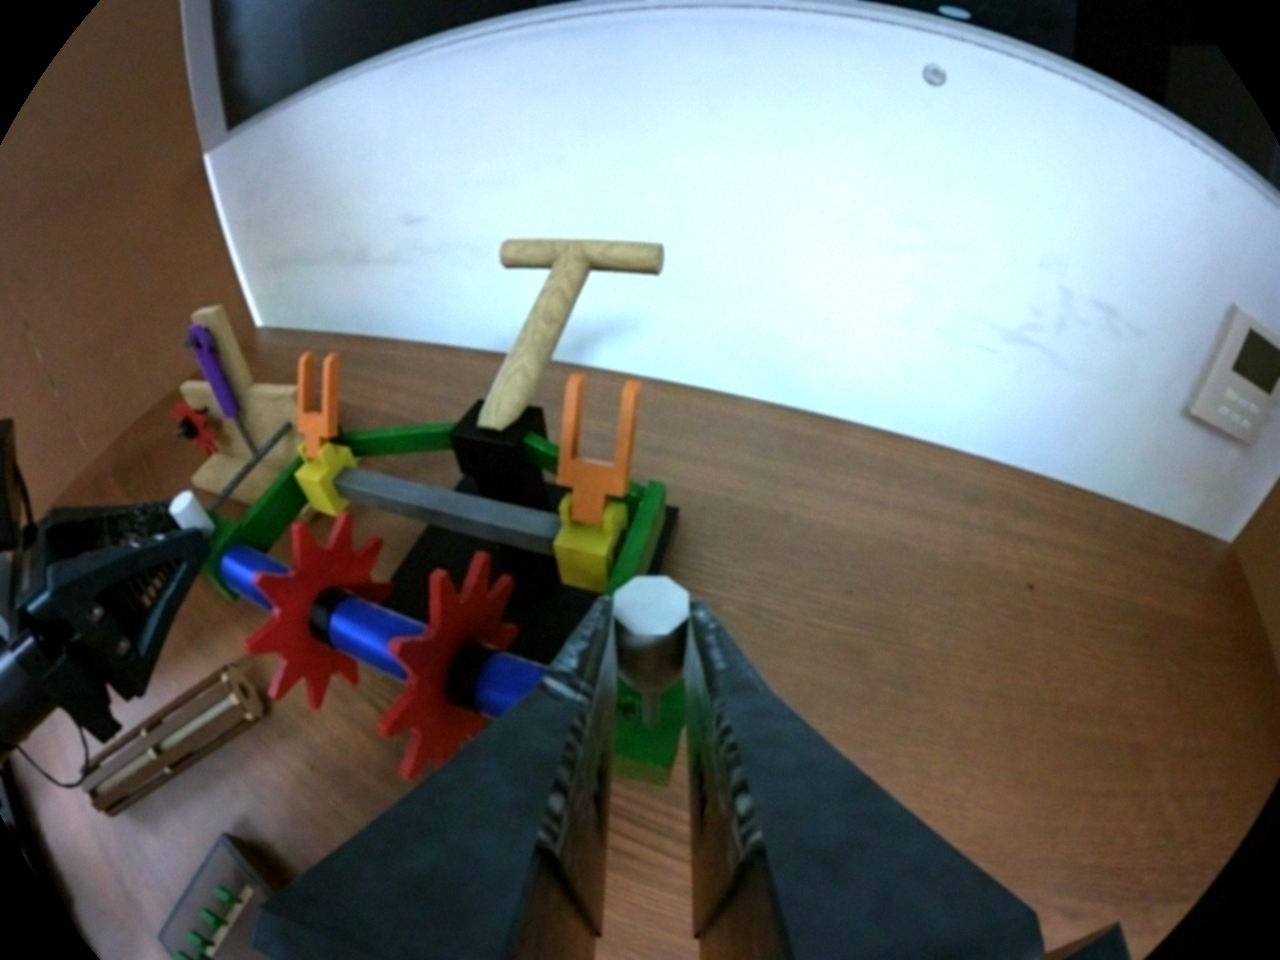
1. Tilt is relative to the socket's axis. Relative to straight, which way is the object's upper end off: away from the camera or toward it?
Its upper end is off away from the camera.

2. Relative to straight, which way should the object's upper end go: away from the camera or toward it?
Its upper end should go toward the camera.

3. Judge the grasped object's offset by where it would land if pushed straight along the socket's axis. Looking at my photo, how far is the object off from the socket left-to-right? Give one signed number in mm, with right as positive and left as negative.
+5.8 mm

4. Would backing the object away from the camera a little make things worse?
No

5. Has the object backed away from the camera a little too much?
No
